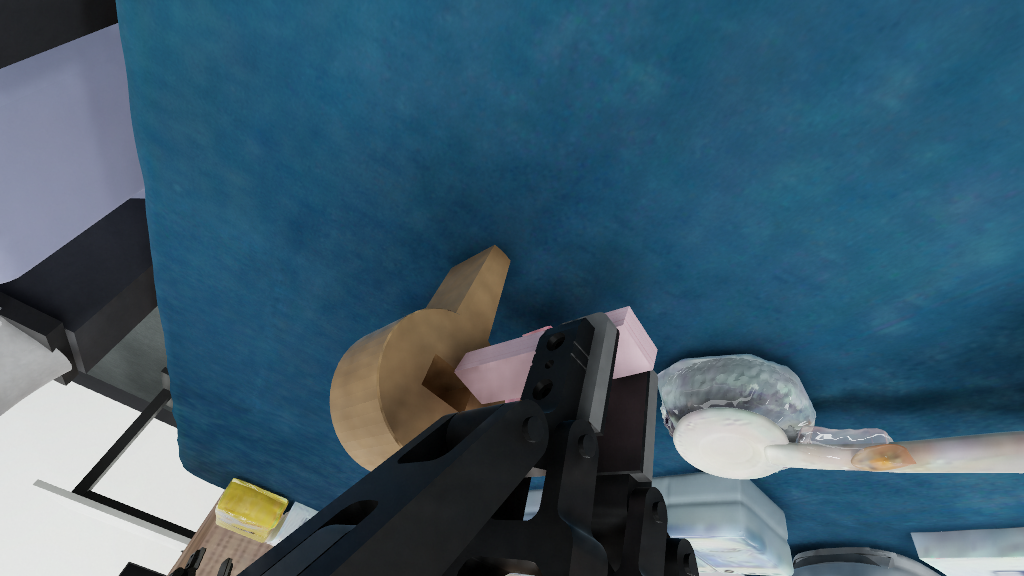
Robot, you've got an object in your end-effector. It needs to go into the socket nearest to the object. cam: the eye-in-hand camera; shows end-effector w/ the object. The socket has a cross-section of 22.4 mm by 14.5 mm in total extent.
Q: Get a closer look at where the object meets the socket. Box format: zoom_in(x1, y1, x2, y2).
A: zoom_in(360, 300, 560, 500)
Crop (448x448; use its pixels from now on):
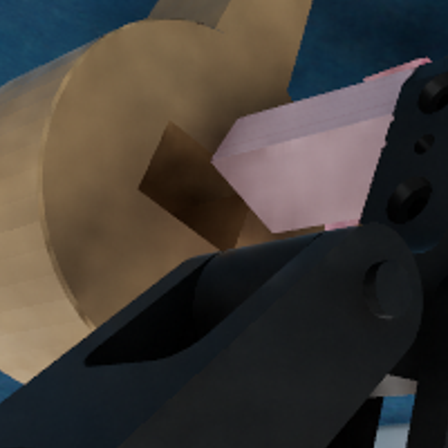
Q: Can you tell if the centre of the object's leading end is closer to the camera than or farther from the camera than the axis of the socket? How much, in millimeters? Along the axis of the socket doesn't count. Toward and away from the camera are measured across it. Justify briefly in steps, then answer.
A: Leading end at (255, 175), socket at (200, 189)
Gap along the axis ≈ 2.8 mm
Pushed straight in, it lands at (245, 178)
Its miss has a component of 46.3 px farther from the camera
Scale that way ≈ 4.21 px/mm
Offset = 46.3 / 4.21 = 11.0 mm
Answer: 11.0 mm farther
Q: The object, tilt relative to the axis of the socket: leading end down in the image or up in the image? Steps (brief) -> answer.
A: Leading end at (255, 175)
30 mm back along its center line: (379, 147)
If it were straight, that would be at (377, 140)
The difference has a component of 7.0 px down in the image
At about 6.18 px/mm, that's 7.0 / 6.18 = 1.1 mm
Its rear end leans asin(1.1 / 30) = 2° that way, so its leading end points up in the image
Answer: up
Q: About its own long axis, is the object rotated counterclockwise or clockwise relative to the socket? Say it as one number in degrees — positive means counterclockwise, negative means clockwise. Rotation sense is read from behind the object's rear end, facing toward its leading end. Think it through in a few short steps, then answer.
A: Across its leading end, its midline runs from (224, 139) to (285, 210)
Matched to the socket, that would run from (220, 146) to (288, 203)
So it's rolled about 10° clockwise
Answer: -10
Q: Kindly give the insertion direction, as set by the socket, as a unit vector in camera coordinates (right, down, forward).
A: [-0.72, 0.32, 0.62]
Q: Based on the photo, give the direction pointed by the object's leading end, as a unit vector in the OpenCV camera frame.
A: [-0.73, 0.28, 0.62]
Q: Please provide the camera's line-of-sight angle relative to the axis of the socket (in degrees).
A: 40
